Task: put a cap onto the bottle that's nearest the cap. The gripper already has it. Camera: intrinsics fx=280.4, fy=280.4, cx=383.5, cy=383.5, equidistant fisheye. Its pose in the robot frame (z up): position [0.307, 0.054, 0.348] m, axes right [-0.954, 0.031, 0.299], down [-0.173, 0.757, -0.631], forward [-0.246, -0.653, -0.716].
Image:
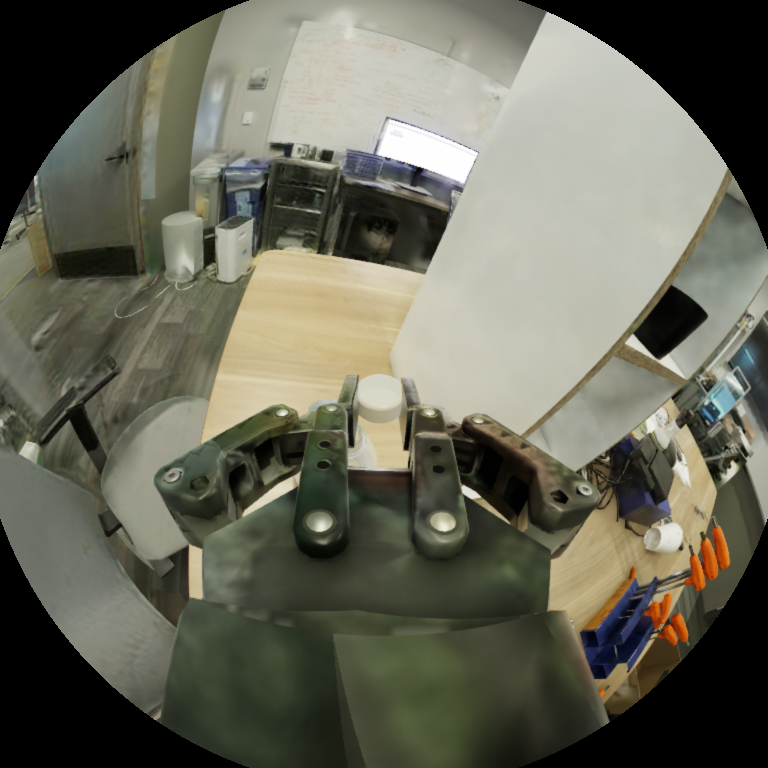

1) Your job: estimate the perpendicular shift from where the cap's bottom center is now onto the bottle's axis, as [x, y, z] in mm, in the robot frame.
[9.4, -3.8, 0.0]
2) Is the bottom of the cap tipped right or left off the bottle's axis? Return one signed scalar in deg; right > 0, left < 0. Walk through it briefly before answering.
Bottom at (379, 404)
10 mm back along its center line: (380, 391)
If it were straight, that would be at (385, 393)
The difference has a component of 5.2 px left
At about 1.98 px/mm, that's 5.2 / 1.98 = 2.6 mm
Its rear end leans asin(2.6 / 10) = 15° that way, so its bottom points right
=> 15
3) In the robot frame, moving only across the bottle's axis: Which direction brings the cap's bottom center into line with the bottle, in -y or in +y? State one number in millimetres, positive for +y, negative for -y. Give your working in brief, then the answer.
Move right ≈ -10.1 mm, along [-0.94, 0.33, 0.00]
Move away from the camera ≈ 0.5 mm, along [-0.33, -0.94, 0.00]
y: -10.1 × 0.33 + 0.5 × -0.94 = -3.8 mm
=> -3.8
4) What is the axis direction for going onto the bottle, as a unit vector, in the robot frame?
[0.00, 0.00, -1.00]
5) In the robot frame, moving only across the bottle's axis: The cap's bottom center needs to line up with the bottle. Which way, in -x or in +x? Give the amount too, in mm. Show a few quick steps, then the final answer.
Move right ≈ -10.1 mm, along [-0.94, 0.33, 0.00]
Move away from the camera ≈ 0.5 mm, along [-0.33, -0.94, 0.00]
x: -10.1 × -0.94 + 0.5 × -0.33 = 9.3 mm
=> +x, 9.3 mm
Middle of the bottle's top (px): (348, 429)
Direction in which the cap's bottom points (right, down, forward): [-0.05, 0.71, 0.70]
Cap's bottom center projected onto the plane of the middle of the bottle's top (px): (363, 437)
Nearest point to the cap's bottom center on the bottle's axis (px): (362, 396)
